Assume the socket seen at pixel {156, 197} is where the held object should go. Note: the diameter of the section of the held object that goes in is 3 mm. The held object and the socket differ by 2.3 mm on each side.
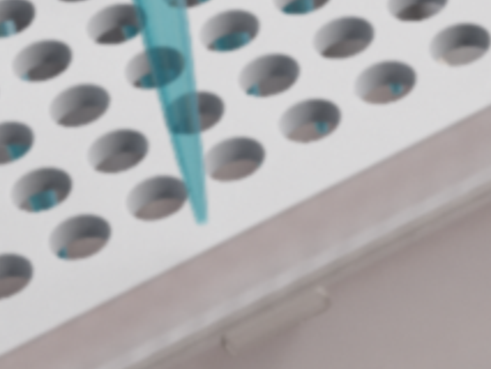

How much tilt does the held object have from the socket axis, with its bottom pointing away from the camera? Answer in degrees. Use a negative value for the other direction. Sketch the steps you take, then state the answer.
If it were straight, the held object would be seen about 48° from end-on
It's seen about 53° from end-on
Its upper end leans 53 - 48 = 5° further from the camera, so its bottom points nearer to the camera
Answer: -5
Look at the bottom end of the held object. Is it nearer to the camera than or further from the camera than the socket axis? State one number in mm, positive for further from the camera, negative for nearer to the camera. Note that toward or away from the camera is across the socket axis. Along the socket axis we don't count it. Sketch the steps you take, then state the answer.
Bottom at [202, 221], socket at [156, 197]
Gap along the axis ≈ 3.5 mm
Pushed straight in, it lands at [208, 243]
Its miss has a component of 57.8 px nearer to the camera
Scale that way ≈ 5.63 px/mm
Offset = 57.8 / 5.63 = 10.3 mm
Answer: -10.3
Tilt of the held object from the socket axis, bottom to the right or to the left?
left
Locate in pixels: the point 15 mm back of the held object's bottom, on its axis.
[182, 119]
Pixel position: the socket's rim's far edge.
[150, 177]
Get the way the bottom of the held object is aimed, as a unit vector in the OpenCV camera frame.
[0.15, 0.83, 0.54]
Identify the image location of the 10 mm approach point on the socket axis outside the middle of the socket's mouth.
[139, 135]
